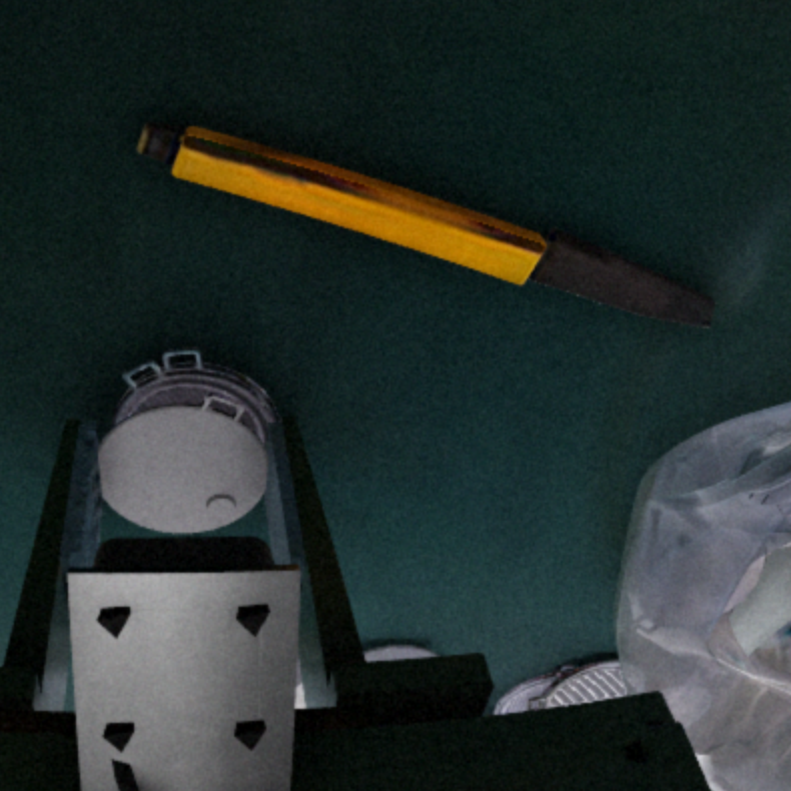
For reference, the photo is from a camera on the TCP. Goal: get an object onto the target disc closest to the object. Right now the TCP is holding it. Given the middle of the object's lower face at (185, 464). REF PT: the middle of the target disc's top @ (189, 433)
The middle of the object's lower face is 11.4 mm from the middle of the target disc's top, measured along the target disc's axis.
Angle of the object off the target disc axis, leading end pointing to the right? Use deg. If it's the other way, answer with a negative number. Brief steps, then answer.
Leading end at (185, 464)
10 mm back along its center line: (185, 493)
If it were straight, that would be at (181, 492)
The difference has a component of 3.8 px to the right
At about 4.34 px/mm, that's 3.8 / 4.34 = 0.9 mm
Its back end leans asin(0.9 / 10) = 5° that way, so its leading end points to the left
=> -5

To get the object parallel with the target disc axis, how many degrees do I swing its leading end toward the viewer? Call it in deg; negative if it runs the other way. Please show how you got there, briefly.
Leading end at (185, 464)
10 mm back along its center line: (185, 493)
If it were straight, that would be at (181, 492)
The difference has a component of 0.4 px away from the viewer
At about 3.11 px/mm, that's 0.4 / 3.11 = 0.1 mm
Its back end leans asin(0.1 / 10) = 1° that way, so its leading end points toward the viewer
=> -1

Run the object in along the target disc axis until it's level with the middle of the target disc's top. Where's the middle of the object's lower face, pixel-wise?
(190, 433)
